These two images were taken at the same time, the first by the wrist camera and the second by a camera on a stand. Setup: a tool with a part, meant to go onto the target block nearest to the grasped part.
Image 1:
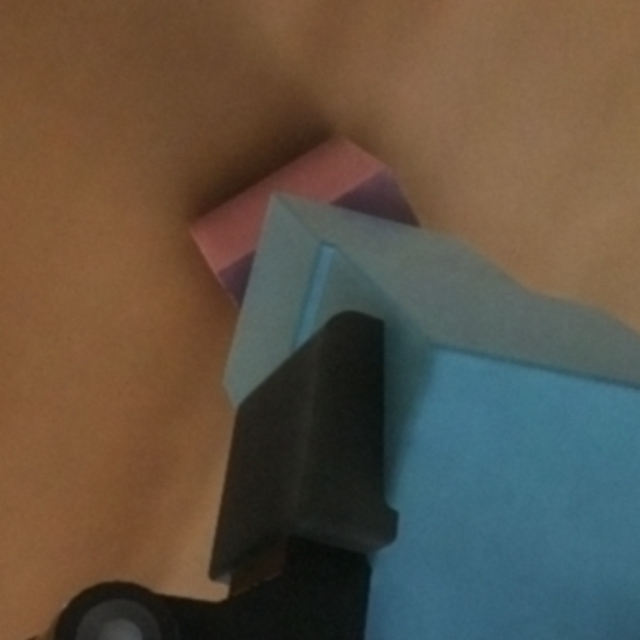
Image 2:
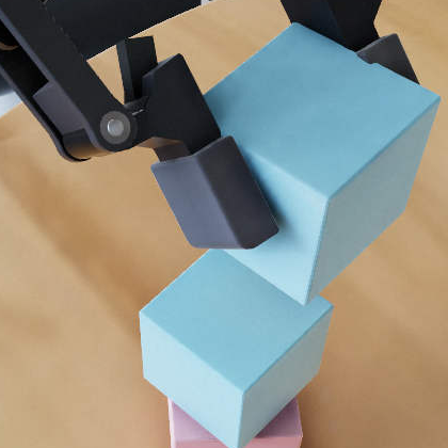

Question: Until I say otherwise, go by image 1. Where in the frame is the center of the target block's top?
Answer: (401, 378)

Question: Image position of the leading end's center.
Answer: (434, 414)

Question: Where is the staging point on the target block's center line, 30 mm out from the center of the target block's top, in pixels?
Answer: (484, 475)

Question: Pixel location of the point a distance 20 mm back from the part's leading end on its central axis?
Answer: (505, 499)

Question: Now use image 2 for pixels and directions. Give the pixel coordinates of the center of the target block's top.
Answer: (235, 308)

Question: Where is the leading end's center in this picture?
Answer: (291, 216)

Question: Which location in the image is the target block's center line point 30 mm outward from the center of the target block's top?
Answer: (242, 222)

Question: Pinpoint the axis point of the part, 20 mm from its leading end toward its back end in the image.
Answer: (303, 144)

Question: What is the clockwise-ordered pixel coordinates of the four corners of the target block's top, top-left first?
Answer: (137, 311), (227, 231), (336, 304), (244, 395)

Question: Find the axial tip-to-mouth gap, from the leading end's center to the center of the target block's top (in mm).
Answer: 30

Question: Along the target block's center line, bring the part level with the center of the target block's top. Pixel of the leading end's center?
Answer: (278, 301)

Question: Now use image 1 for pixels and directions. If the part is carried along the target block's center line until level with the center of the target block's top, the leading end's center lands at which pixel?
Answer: (358, 325)

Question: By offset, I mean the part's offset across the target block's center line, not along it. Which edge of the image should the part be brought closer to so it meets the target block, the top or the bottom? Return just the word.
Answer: bottom

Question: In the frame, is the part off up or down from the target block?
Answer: up

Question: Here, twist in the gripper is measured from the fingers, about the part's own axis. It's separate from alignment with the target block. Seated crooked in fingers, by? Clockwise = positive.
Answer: -8°

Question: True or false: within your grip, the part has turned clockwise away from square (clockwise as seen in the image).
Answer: False
